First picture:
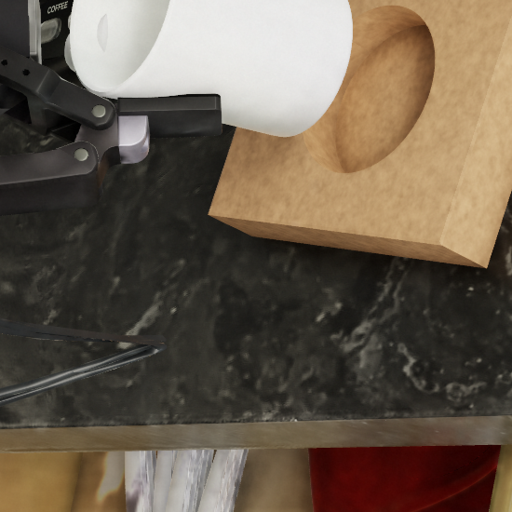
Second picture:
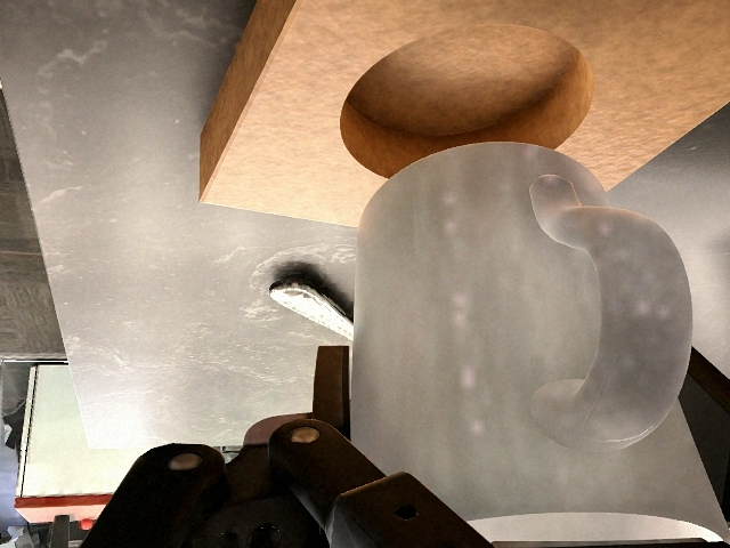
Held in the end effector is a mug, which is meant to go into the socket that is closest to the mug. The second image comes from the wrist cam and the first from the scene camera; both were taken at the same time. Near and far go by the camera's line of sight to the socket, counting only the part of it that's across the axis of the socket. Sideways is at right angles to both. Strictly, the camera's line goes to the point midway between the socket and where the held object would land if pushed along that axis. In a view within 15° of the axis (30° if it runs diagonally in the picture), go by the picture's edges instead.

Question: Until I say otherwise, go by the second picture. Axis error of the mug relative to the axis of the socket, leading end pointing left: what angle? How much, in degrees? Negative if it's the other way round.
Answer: -1

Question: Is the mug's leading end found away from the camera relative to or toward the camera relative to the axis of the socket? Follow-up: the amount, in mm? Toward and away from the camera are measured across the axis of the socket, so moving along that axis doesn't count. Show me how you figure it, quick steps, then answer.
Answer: The second picture: leading end at x=480, y=227, socket at x=465, y=117
The first picture: leading end at x=304, y=57, socket at x=366, y=88
Let g be the gap along the axis, d the offset away from the second picture's camera, and s the offset to the right in the second picture
s ≈ -1.0 mm
In the second picture it looks 28.3 mm out along the axis: 0.8 g + 0.59 d = 28.3
In the first picture it looks 26.8 mm out along the axis: 0.76 g - 0.37 d + 0.53 s = 26.8
Solving: g = 35.7 mm, d = -0.5 mm
Final answer: Toward, 0.5 mm

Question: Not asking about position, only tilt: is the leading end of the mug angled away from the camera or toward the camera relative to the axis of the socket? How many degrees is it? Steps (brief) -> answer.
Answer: If it were straight, the mug would be seen about 62° from end-on
It's seen about 51° from end-on
Its rear end leans 62 - 51 = 11° toward the camera, so its leading end points away from the camera
Final answer: Away, 11°
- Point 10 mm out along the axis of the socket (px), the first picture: x=349, y=79
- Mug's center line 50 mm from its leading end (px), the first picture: x=198, y=23
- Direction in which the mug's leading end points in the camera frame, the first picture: [0.78, 0.17, 0.60]
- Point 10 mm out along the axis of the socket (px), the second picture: x=470, y=147
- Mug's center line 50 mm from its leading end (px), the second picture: x=505, y=404
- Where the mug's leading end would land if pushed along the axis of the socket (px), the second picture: x=461, y=117
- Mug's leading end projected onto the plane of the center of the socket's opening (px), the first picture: x=366, y=91
